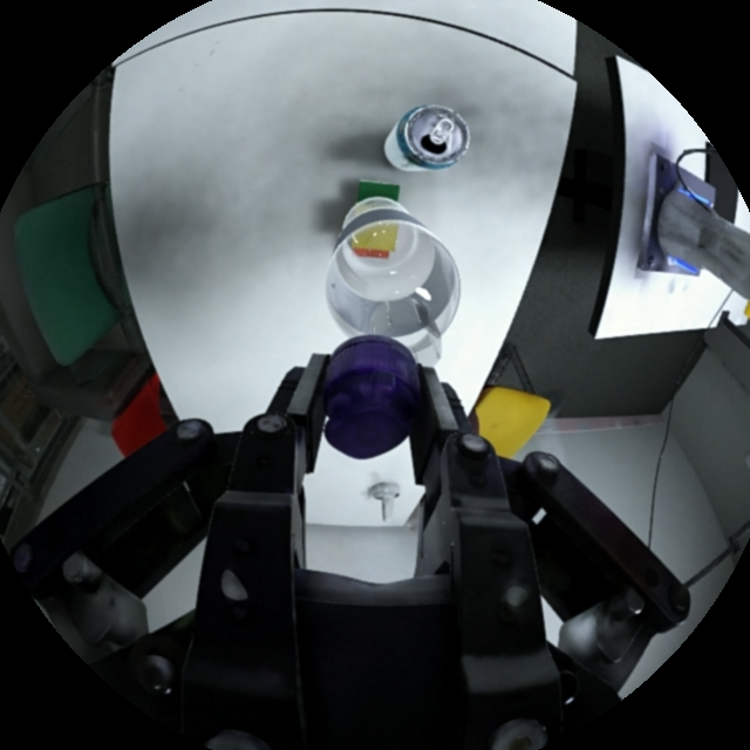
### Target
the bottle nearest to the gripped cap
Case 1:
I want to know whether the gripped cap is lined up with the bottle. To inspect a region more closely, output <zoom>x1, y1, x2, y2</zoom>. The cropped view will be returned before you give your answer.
<zoom>280, 260, 490, 470</zoom>
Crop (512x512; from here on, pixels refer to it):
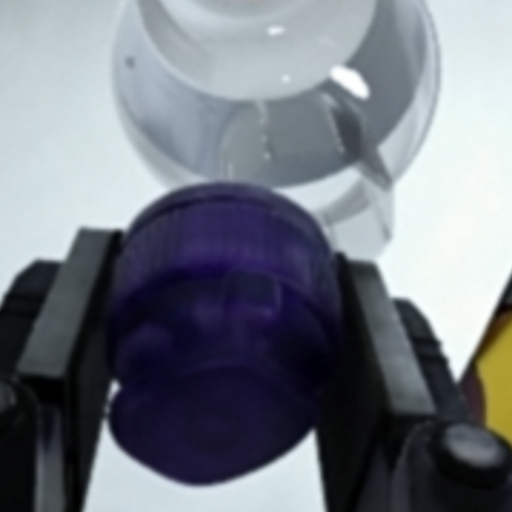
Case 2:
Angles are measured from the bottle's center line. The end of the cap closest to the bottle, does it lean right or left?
It leans right.
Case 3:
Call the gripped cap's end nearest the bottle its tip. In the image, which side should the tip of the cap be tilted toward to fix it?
Left
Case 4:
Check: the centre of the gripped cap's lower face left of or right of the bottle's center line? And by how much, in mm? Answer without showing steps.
Left, 13.3 mm
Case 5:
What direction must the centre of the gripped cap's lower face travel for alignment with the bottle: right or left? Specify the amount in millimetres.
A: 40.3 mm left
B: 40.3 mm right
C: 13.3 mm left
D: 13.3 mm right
D
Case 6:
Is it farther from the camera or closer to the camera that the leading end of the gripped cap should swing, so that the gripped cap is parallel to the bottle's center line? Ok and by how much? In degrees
Closer, 1.2°
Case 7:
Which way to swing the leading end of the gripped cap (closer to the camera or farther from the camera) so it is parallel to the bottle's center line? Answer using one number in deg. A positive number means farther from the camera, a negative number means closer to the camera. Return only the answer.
-1.2
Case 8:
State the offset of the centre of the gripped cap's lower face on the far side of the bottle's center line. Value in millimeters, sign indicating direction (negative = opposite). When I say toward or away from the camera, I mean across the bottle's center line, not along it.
2.8
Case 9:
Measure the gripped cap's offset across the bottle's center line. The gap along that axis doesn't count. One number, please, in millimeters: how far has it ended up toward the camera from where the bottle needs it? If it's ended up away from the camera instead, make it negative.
-2.8 mm
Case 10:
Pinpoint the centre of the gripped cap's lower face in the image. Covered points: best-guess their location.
(225, 275)
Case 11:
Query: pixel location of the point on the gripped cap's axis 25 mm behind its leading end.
(218, 410)
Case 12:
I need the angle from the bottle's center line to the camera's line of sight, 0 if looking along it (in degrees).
37.1°
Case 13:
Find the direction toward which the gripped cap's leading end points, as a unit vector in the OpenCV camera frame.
[0.03, -0.64, 0.77]
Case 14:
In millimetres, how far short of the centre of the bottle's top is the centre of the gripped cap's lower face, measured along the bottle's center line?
5.4 mm
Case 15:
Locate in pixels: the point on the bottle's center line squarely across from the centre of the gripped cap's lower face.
(315, 248)
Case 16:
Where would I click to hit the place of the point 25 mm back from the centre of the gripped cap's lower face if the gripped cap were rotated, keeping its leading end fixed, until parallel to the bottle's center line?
(231, 412)
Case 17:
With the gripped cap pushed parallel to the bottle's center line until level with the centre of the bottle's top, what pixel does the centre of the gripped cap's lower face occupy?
(224, 252)
